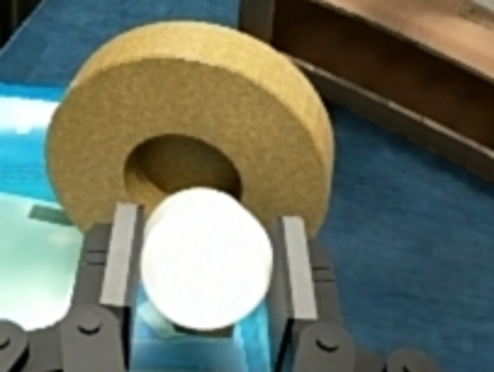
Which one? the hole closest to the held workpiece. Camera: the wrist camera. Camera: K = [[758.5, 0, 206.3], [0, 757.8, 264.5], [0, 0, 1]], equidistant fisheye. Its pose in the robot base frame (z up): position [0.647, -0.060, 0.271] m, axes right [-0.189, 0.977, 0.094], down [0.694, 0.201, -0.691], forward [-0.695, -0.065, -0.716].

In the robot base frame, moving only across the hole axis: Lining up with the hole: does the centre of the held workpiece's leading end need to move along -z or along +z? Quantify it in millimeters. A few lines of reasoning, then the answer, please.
Move right ≈ -9.9 mm, along [0.00, 0.99, -0.15]
Move to the far side ≈ 8.2 mm, along [0.00, -0.15, -0.99]
z: -9.9 × -0.15 + 8.2 × -0.99 = -6.6 mm
Final answer: -z, 6.6 mm

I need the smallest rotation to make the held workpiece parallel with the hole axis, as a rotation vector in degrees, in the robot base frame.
[0, 29, -14]

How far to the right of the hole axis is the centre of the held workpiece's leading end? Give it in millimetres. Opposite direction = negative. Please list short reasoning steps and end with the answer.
Leading end at [198, 242], hole at [182, 184]
Gap along the axis ≈ 30.8 mm
Pushed straight in, it lands at [218, 174]
Its miss has a component of 32.1 px right
Scale that way ≈ 3.24 px/mm
Offset = 32.1 / 3.24 = 9.9 mm
Final answer: 9.9

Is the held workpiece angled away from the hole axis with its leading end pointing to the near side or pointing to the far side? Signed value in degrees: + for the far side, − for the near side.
31

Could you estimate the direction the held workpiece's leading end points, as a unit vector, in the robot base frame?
[-0.85, -0.22, -0.49]

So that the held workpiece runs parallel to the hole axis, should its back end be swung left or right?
Left

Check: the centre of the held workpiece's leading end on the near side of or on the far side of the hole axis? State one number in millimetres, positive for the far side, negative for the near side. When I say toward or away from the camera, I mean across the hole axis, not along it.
-8.2

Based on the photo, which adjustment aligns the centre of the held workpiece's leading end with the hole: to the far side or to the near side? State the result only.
Far side

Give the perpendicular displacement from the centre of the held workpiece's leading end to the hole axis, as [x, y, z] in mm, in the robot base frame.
[0.0, -11.0, -6.5]
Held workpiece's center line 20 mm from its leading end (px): [206, 264]
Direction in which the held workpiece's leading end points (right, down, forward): [-0.10, -0.30, 0.95]
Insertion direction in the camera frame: [0.19, -0.69, 0.69]
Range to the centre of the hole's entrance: 23.7 cm
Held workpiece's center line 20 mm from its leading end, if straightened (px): [183, 295]
